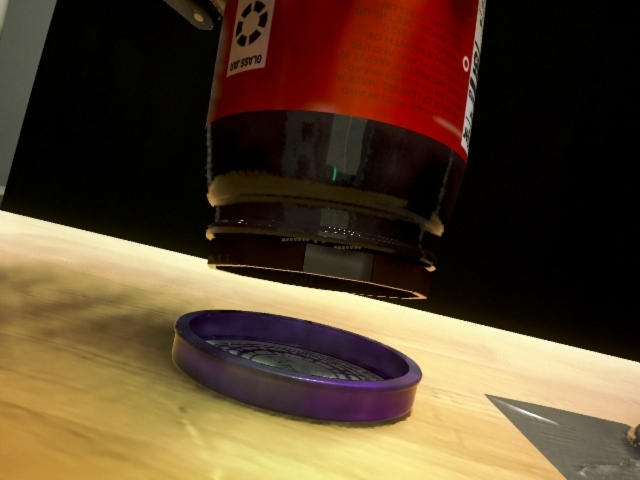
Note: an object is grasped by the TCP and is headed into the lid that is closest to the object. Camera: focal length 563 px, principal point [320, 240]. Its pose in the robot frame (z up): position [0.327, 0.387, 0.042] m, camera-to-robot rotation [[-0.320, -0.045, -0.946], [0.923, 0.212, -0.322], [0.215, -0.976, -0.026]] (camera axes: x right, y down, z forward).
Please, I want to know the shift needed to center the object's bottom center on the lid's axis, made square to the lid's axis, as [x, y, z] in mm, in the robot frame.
[0.3, -0.8, 0.0]
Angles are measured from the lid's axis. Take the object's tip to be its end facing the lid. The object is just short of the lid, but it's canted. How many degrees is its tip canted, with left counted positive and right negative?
-4°
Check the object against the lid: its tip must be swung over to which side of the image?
Left
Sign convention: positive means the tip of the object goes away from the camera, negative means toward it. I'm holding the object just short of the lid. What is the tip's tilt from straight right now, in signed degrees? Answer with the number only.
-9
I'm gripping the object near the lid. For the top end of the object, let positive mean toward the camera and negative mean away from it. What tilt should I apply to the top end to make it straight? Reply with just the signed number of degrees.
9
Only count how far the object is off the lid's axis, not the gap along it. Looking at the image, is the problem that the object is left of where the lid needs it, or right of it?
It's right of it.
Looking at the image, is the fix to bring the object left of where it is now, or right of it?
The fix is to bring it left.
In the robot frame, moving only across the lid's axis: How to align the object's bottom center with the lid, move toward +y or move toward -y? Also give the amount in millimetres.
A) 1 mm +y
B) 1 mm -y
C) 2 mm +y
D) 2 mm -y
B
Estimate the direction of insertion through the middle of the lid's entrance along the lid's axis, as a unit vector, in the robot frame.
[0.00, 0.00, -1.00]
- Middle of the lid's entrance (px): [300, 343]
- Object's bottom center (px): [316, 284]
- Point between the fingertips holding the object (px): [422, 34]
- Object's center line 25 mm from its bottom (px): [328, 194]
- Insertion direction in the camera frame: [-0.22, 0.98, 0.03]
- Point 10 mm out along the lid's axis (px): [308, 307]
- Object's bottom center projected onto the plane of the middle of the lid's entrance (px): [303, 343]
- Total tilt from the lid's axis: 10 deg
